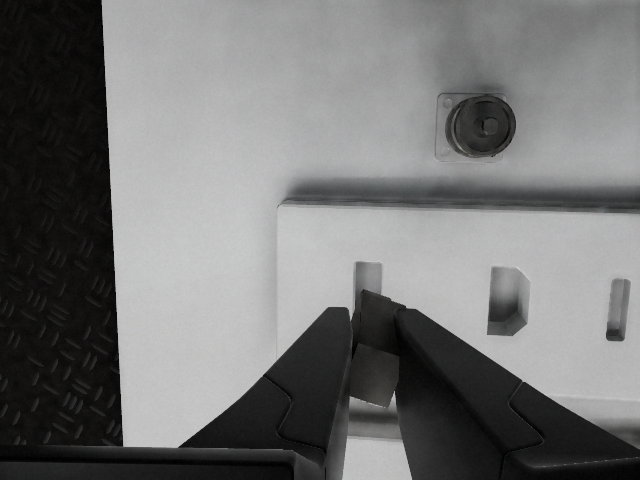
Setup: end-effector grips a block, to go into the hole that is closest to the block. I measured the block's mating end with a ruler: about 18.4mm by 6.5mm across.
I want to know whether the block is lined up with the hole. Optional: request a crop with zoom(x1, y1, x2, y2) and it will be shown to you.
zoom(250, 220, 460, 430)
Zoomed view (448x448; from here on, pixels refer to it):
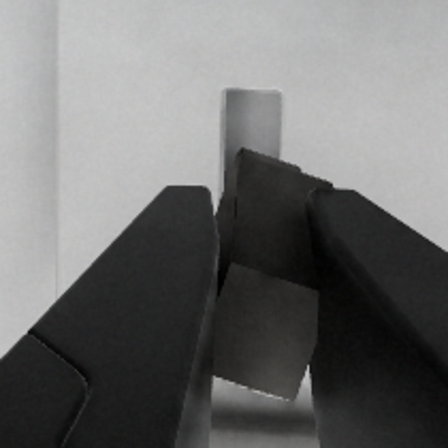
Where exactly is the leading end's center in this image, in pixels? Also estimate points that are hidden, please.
(241, 239)
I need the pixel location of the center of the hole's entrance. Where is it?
(249, 164)
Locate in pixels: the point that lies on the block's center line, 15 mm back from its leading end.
(252, 288)
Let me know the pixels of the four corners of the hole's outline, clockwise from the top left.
(221, 87), (282, 89), (277, 240), (217, 237)
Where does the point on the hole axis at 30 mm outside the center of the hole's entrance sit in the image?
(239, 243)
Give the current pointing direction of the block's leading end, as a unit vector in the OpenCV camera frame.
[0.00, -0.14, 0.99]
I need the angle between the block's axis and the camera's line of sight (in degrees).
17.6
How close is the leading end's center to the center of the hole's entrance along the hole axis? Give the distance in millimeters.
28.5 mm
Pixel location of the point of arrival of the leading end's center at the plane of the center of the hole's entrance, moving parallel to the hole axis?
(250, 165)
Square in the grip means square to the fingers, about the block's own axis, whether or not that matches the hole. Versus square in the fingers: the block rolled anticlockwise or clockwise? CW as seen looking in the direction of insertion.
clockwise
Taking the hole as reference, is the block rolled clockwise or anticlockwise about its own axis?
clockwise
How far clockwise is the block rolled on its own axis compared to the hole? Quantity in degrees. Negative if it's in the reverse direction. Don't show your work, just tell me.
17.6
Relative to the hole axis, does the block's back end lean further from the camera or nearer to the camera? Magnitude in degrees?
2.5 deg nearer
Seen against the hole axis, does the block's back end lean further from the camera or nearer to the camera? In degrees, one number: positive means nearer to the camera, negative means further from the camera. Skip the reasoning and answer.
2.5
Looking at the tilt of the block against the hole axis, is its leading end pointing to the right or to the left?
left
